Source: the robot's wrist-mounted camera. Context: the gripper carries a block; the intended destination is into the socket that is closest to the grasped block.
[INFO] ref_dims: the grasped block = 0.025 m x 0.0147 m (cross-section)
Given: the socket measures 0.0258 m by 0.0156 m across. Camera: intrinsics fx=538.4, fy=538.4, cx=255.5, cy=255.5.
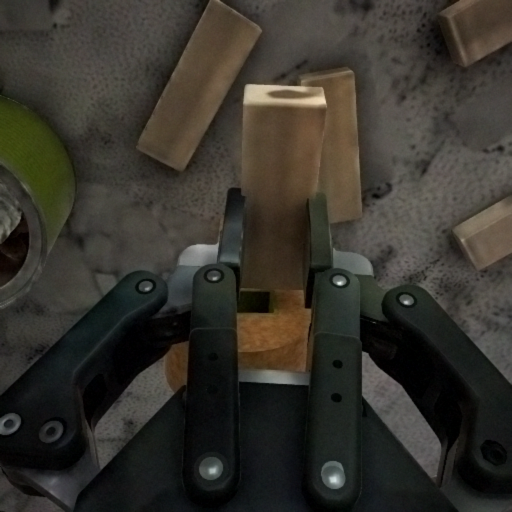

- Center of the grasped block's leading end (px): (271, 277)
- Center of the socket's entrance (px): (240, 301)
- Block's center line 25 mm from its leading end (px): (275, 226)
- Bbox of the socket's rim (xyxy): [208, 290, 274, 313]
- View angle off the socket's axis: 56.1°
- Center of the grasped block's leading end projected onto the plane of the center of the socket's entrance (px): (268, 303)
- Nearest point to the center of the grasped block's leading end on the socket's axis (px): (242, 275)

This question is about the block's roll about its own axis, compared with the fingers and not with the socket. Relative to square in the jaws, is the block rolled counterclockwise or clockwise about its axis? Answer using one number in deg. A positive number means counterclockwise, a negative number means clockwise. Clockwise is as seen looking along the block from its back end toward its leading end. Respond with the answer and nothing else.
1.5

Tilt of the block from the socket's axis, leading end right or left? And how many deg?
1.2° right

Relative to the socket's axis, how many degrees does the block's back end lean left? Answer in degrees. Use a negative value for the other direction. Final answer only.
1.2

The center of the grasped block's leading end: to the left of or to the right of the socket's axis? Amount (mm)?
11 mm right

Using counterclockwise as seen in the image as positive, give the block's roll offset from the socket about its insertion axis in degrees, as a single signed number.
-5.0

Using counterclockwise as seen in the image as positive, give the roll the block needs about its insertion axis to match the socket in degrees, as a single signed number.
5.0

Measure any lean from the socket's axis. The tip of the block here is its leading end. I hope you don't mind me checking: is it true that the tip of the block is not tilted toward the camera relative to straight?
Yes

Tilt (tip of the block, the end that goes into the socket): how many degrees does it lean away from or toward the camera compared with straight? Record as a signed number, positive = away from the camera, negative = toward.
11.0°
